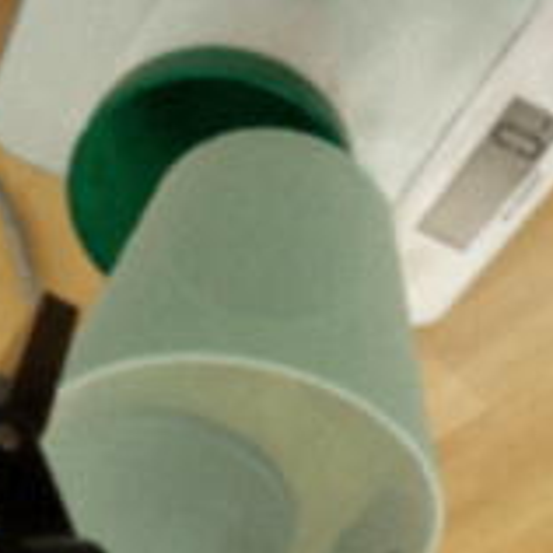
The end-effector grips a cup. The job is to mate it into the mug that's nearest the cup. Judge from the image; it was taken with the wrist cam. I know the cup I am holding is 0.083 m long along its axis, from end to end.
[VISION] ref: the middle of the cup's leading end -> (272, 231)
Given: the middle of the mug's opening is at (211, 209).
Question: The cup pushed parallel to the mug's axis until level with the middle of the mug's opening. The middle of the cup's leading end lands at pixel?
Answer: (274, 211)

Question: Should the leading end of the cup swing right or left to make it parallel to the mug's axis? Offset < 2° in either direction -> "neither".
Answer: left

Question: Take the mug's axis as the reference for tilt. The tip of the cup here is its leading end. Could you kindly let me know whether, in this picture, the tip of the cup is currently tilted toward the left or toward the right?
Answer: The tip is tilted toward the right.

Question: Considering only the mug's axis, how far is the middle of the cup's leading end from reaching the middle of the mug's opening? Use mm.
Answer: 9 mm

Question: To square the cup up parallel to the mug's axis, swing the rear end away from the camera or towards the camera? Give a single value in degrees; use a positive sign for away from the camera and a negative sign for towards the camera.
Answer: -5

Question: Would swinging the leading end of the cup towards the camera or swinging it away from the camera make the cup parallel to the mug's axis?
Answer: away

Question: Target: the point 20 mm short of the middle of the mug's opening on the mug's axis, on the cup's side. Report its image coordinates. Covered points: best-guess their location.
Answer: (203, 254)

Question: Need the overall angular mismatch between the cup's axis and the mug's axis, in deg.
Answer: 5°
